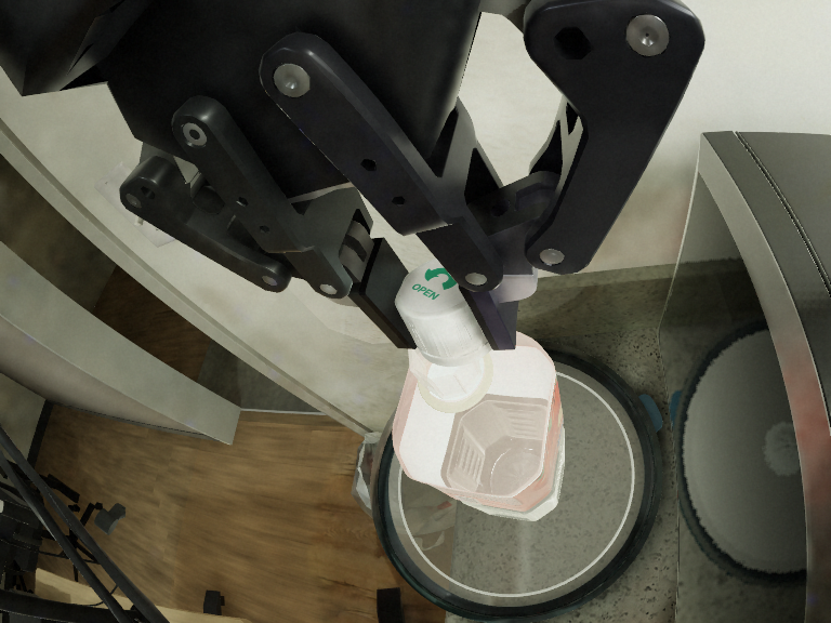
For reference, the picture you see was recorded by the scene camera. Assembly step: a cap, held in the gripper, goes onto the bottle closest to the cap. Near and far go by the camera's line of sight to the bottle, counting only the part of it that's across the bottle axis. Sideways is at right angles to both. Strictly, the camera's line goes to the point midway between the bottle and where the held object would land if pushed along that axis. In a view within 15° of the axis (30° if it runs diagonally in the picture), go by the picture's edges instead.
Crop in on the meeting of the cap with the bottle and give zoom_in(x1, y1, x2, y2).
zoom_in(370, 210, 550, 390)
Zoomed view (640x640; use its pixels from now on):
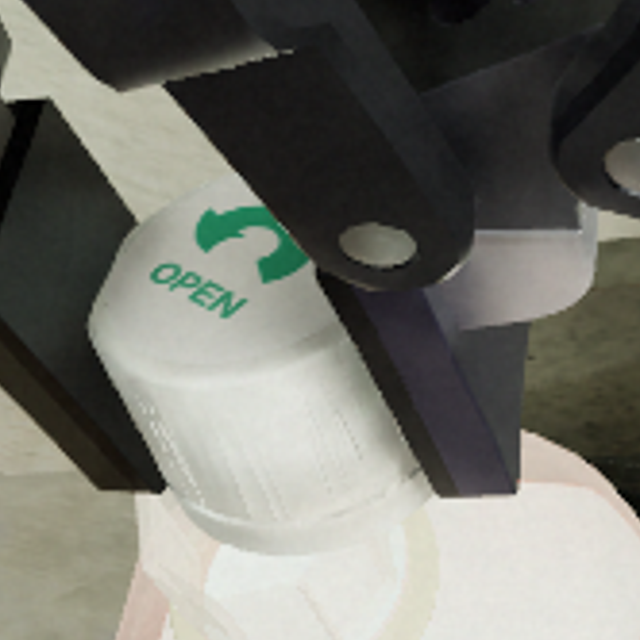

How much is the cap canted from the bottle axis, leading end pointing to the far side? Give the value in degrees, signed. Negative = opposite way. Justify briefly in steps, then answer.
If it were straight, the cap would be seen about 33° from end-on
It's seen about 45° from end-on
Its top leans 45 - 33 = 12° to the far side, so its leading end points to the near side
Answer: -12
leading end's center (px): (323,433)
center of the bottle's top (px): (244,500)
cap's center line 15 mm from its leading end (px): (279,324)
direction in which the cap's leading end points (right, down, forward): [0.34, 0.70, 0.63]
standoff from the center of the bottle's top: 6.7 mm
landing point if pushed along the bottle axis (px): (339,464)
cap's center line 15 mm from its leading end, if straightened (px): (281,351)
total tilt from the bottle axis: 13°
